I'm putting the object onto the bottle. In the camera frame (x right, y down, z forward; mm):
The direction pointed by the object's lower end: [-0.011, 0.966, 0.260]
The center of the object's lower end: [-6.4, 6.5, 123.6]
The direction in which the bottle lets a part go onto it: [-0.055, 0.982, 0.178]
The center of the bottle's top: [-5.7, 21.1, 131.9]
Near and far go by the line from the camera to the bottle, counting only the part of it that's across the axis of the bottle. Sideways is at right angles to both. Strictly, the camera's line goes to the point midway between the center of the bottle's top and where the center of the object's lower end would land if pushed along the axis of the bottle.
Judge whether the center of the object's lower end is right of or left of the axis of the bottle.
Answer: Left
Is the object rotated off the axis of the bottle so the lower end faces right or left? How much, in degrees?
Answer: 3° right
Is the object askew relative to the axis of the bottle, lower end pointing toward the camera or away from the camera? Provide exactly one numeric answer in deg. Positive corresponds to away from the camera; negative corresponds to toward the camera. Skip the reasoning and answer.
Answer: 5
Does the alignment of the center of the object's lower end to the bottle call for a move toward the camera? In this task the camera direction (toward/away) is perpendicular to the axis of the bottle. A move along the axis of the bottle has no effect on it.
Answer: No
